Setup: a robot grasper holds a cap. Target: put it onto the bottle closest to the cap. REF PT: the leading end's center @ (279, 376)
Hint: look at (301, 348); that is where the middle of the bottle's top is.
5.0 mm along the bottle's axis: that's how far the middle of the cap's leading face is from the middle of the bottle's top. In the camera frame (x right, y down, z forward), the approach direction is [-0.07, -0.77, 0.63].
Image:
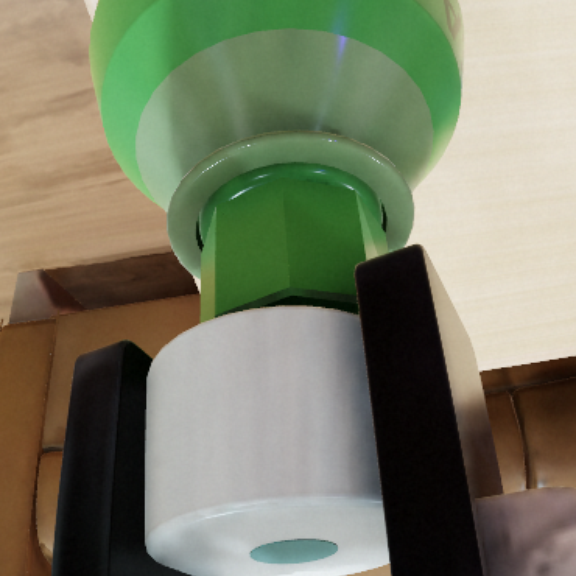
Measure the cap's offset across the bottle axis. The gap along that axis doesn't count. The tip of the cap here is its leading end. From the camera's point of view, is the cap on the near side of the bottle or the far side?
The near side.

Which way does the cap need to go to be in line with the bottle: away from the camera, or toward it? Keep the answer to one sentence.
It needs to go away from the camera.

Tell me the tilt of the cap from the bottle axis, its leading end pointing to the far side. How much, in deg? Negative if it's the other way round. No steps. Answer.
-2
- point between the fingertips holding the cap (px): (274, 346)
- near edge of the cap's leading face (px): (272, 302)
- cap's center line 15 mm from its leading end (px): (289, 501)
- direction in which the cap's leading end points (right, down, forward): [-0.09, -0.79, 0.61]
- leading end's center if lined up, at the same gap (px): (304, 384)
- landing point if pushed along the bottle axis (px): (277, 340)
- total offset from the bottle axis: 0.0035 m
